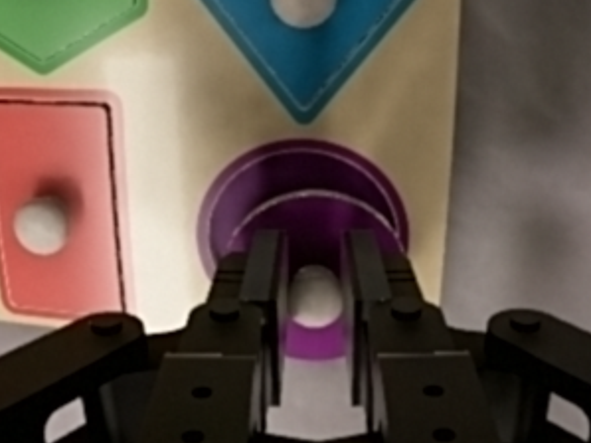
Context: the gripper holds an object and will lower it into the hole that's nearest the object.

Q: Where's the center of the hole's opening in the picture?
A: [302, 240]
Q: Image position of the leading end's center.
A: [314, 276]
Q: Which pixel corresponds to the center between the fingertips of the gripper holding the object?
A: [314, 284]
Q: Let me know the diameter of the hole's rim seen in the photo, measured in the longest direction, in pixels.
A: 187
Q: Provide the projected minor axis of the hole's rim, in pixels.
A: 168
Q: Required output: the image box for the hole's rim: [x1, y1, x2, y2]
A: [210, 153, 397, 322]
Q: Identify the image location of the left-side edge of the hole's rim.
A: [207, 235]
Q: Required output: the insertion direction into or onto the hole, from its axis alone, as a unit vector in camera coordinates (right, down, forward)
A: [0.00, -0.20, 0.98]
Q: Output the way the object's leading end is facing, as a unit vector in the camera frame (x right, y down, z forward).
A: [0.00, -0.16, 0.99]
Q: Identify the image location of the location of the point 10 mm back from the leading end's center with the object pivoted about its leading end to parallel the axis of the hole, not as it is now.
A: [314, 297]
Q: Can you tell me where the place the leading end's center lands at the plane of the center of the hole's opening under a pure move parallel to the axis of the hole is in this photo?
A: [315, 272]
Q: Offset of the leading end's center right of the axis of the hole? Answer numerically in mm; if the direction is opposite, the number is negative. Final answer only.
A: 3.2
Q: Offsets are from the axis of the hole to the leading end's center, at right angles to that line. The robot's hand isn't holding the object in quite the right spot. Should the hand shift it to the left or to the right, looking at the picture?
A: It should shift it to the left.
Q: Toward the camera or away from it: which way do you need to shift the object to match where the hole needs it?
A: Toward
